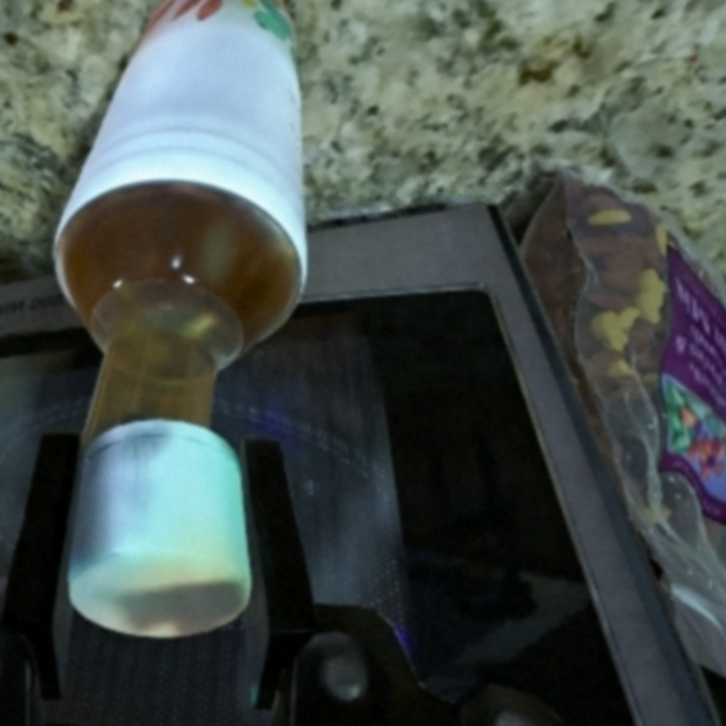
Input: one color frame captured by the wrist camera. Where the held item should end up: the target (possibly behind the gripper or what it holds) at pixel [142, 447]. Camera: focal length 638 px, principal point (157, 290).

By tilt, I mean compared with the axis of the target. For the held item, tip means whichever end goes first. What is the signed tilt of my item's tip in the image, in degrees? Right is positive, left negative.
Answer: -6°

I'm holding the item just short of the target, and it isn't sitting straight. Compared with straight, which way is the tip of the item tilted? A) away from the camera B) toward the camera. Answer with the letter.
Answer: A

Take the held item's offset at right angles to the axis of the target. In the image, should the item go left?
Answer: Yes

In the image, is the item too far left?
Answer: No

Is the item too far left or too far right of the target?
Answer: right
